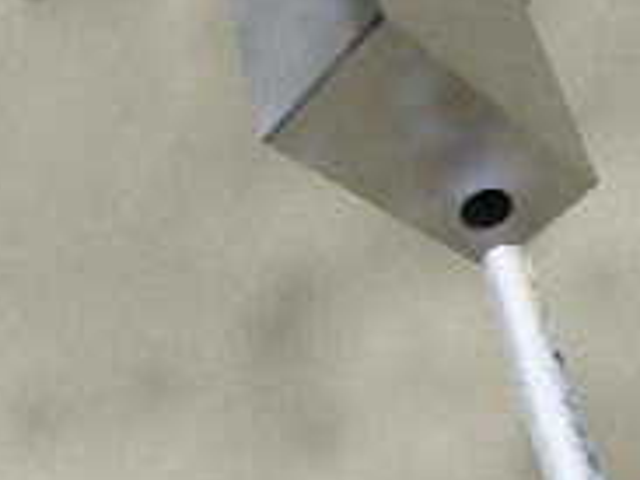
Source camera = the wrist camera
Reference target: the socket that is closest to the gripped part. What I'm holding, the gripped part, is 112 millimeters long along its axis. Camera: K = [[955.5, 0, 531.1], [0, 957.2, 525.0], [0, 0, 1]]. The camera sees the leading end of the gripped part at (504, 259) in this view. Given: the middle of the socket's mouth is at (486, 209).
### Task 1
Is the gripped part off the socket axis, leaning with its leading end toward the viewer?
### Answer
No

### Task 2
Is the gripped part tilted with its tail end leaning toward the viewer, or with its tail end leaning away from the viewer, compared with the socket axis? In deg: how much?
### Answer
3.7° toward

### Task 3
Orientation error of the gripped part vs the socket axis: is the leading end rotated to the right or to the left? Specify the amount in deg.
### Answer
1.1° right

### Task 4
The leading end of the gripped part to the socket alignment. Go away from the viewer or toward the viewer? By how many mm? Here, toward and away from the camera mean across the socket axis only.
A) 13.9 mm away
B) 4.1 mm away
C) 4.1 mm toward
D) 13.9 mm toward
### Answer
C

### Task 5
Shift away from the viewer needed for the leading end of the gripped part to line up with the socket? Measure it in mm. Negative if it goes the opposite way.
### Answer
-4.1
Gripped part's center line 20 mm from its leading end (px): (543, 385)
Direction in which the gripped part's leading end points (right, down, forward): [-0.24, -0.86, 0.45]
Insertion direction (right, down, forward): [-0.27, -0.88, 0.40]
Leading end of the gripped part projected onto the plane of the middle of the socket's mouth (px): (494, 230)
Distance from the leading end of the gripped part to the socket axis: 4.1 mm
